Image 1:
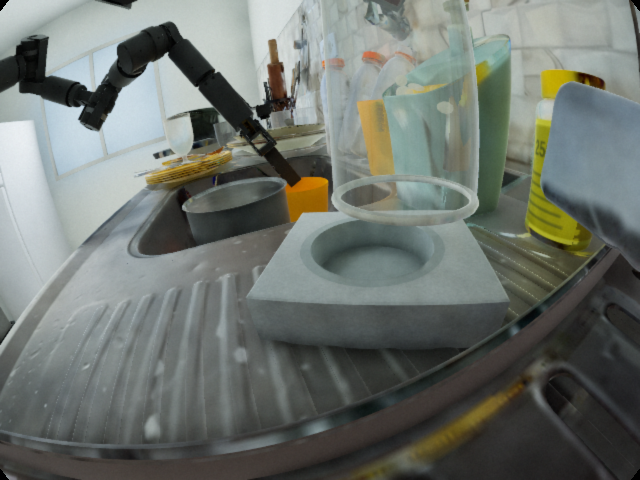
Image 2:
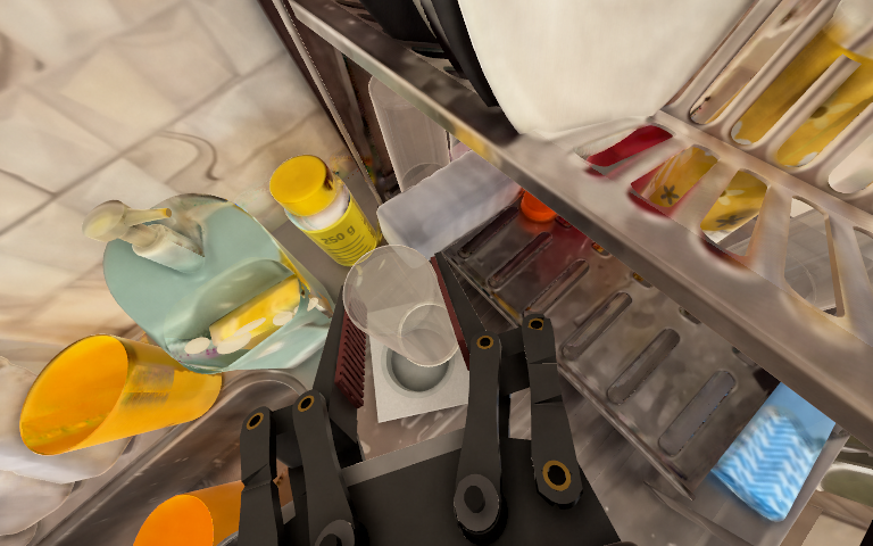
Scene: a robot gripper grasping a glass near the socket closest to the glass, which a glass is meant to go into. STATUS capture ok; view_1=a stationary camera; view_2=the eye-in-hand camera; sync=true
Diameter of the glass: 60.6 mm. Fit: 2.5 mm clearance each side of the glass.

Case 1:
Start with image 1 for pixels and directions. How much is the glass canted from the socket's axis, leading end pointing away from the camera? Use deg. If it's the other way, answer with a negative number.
-1.1
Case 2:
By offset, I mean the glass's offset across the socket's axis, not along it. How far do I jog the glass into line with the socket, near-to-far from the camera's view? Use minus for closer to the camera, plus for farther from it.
+20 mm
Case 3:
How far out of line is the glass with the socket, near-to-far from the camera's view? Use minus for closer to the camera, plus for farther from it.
-20 mm
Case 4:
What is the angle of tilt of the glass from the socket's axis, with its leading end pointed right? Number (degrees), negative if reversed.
-0.8
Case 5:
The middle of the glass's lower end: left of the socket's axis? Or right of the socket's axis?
right
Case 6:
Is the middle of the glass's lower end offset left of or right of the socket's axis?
right
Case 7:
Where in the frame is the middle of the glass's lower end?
(405, 198)
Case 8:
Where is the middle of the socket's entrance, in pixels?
(372, 243)
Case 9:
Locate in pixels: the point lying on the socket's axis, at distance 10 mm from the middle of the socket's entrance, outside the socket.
(371, 225)
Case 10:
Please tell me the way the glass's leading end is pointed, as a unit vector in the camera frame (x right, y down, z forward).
[0.10, 0.90, 0.43]
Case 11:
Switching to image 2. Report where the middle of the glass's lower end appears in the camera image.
(429, 332)
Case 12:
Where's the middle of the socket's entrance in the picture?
(417, 357)
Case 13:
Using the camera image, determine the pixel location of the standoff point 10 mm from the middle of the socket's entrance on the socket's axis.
(415, 356)
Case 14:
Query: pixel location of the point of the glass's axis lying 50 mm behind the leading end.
(418, 320)
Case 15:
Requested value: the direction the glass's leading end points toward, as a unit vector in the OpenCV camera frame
[0.14, 0.38, 0.91]
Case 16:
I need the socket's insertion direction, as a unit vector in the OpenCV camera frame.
[0.12, 0.37, 0.92]
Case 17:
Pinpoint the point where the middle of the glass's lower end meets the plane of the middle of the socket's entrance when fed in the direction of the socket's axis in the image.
(433, 337)
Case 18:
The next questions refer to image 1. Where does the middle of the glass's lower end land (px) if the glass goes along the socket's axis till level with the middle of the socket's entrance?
(403, 263)
